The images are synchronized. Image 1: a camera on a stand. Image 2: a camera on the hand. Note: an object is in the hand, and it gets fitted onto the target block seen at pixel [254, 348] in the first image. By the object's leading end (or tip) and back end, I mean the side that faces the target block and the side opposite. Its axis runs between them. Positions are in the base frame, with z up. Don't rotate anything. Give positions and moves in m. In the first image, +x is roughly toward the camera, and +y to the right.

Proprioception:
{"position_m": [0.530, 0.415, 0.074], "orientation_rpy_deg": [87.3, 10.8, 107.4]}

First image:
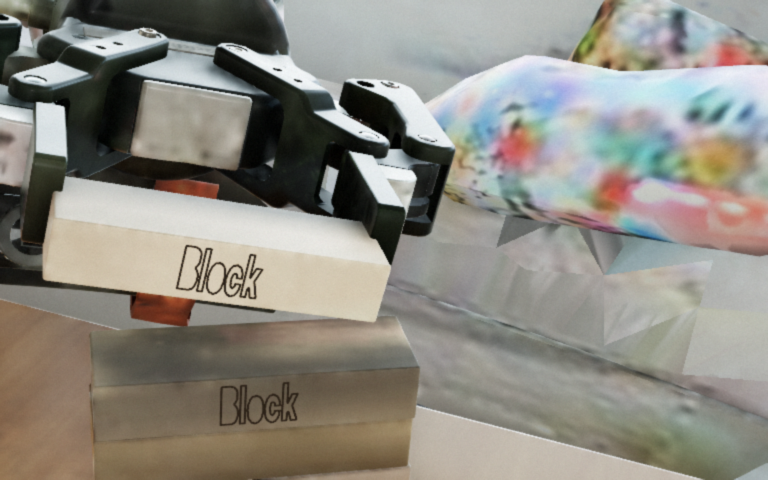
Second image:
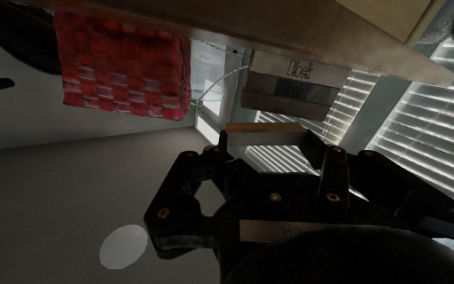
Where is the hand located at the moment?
[0.530, 0.415, 0.074]
